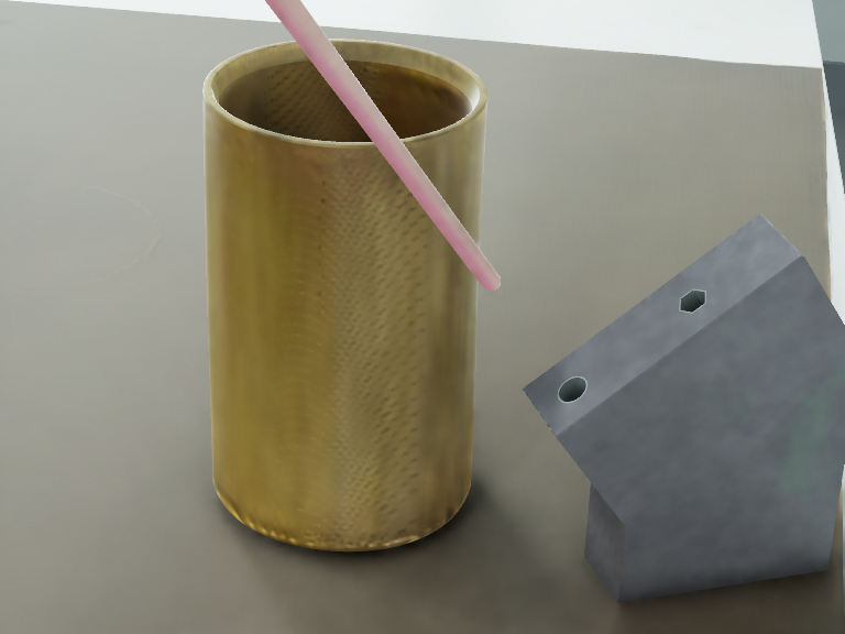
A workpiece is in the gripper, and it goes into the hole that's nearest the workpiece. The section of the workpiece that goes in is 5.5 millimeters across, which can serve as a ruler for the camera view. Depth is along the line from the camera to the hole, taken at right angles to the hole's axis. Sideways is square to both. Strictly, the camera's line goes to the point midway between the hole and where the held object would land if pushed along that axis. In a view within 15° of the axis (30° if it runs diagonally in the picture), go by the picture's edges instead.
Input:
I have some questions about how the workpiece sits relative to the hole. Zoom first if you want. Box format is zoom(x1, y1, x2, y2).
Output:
zoom(370, 210, 660, 500)
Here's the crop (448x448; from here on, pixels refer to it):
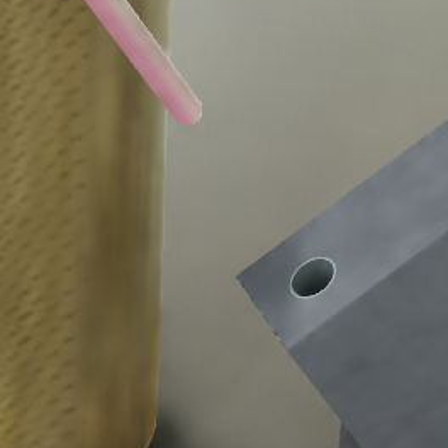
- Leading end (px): (192, 117)
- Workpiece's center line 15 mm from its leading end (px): (149, 59)
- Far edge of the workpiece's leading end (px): (186, 110)
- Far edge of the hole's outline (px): (303, 265)
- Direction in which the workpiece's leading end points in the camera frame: [0.50, 0.63, 0.59]
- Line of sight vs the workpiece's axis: 53 degrees
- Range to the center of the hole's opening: 54.1 cm
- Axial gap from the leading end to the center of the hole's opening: 42.3 mm
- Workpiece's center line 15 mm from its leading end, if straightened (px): (149, 60)
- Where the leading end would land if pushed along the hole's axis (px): (304, 268)
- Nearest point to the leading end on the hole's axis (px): (200, 126)
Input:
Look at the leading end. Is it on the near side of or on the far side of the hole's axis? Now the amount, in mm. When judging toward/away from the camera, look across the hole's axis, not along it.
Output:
3.3 mm to the far side
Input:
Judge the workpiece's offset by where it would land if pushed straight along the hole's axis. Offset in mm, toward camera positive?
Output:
-3.3 mm
